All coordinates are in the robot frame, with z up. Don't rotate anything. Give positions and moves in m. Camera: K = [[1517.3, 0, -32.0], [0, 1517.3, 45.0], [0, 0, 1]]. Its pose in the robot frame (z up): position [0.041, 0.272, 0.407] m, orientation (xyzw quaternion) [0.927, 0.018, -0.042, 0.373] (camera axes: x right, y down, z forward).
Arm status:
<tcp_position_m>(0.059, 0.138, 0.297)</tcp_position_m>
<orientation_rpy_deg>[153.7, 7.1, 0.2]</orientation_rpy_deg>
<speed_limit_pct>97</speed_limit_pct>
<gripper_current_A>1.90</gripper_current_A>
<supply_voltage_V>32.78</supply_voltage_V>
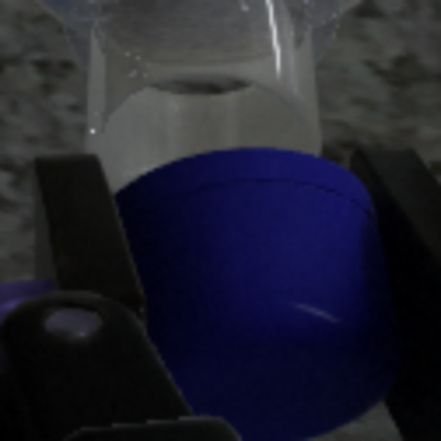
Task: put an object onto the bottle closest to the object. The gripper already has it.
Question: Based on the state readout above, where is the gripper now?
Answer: (0.059, 0.138, 0.297)
